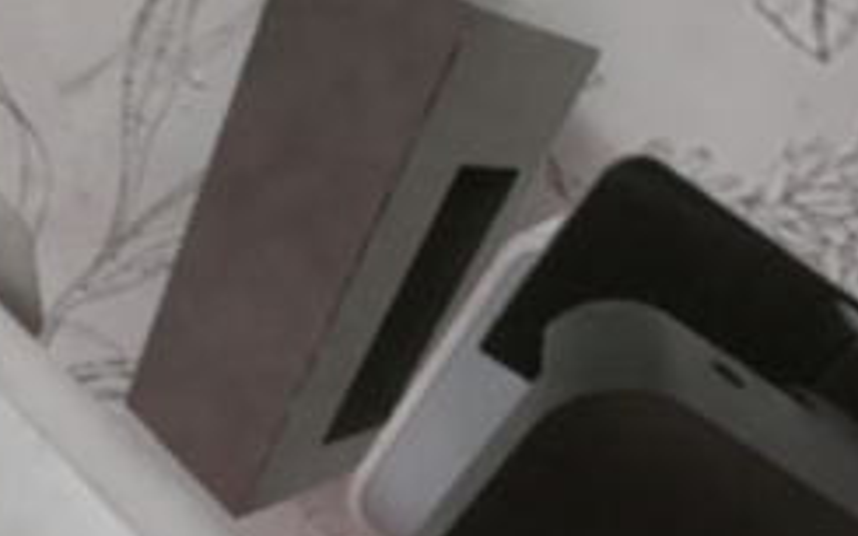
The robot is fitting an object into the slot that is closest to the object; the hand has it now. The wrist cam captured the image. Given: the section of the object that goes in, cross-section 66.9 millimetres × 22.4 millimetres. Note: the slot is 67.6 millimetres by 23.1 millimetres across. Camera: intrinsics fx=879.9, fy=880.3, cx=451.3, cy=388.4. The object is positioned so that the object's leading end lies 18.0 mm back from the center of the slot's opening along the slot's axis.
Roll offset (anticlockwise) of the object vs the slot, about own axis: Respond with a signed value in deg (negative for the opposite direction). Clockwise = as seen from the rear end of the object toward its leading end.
-1
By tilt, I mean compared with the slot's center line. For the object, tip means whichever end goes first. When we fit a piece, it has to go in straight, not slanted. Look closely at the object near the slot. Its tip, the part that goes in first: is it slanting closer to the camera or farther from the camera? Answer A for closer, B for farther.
A
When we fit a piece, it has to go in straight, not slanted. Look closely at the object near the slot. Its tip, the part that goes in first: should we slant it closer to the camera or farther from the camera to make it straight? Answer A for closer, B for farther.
B
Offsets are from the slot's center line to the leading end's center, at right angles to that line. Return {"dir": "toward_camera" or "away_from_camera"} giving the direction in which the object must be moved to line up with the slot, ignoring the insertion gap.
{"dir": "away_from_camera"}
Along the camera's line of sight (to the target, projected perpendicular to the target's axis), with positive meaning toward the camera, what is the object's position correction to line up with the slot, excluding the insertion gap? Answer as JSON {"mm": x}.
{"mm": -18.6}
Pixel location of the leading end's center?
[442, 357]
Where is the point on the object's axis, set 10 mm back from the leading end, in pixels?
[486, 391]
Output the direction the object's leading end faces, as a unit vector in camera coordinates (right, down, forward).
[-0.78, -0.61, 0.12]
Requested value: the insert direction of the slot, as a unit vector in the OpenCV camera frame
[-0.72, -0.61, 0.34]
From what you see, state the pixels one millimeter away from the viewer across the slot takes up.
2.1
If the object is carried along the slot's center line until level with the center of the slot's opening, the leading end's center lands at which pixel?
[373, 300]
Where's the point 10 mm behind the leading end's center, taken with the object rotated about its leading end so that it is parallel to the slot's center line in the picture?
[482, 391]
